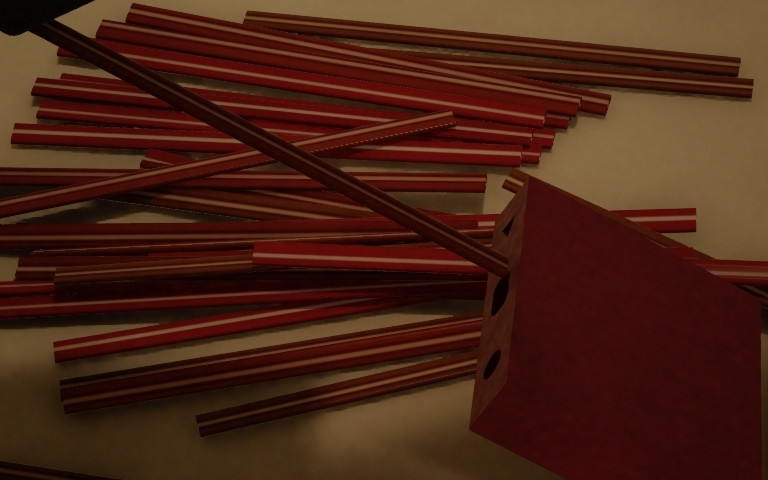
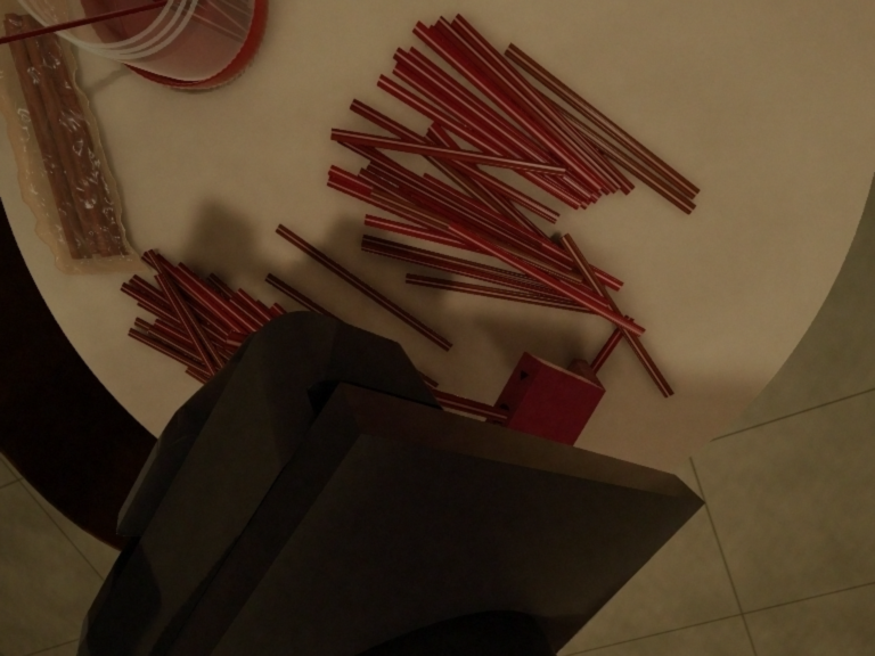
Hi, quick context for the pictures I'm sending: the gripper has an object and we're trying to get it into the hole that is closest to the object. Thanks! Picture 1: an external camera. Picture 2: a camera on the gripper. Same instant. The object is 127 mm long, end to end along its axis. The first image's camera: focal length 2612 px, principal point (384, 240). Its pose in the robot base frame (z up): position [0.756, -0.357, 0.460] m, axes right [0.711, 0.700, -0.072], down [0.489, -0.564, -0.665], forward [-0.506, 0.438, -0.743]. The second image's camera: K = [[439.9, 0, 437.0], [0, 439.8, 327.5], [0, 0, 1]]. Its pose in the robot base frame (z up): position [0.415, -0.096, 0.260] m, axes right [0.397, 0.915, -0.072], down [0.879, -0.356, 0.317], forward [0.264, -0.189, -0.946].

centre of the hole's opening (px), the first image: (500, 293)
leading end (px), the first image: (505, 268)
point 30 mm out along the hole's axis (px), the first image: (367, 224)
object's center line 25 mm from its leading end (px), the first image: (395, 210)
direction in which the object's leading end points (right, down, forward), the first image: [0.86, 0.45, 0.23]
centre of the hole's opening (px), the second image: (501, 414)
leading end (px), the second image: (506, 416)
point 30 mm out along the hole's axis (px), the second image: (456, 401)
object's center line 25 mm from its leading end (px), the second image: (469, 406)
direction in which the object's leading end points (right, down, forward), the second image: [0.74, 0.30, 0.61]
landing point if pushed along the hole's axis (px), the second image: (509, 417)
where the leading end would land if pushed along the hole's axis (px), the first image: (514, 272)

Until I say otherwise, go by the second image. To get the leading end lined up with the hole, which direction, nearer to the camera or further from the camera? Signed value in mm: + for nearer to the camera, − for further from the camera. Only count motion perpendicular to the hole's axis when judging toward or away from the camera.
-5

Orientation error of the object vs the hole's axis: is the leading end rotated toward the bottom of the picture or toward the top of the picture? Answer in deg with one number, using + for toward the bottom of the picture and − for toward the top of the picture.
0

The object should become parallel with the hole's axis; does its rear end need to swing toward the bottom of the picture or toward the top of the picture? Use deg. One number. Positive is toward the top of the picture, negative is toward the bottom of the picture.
0
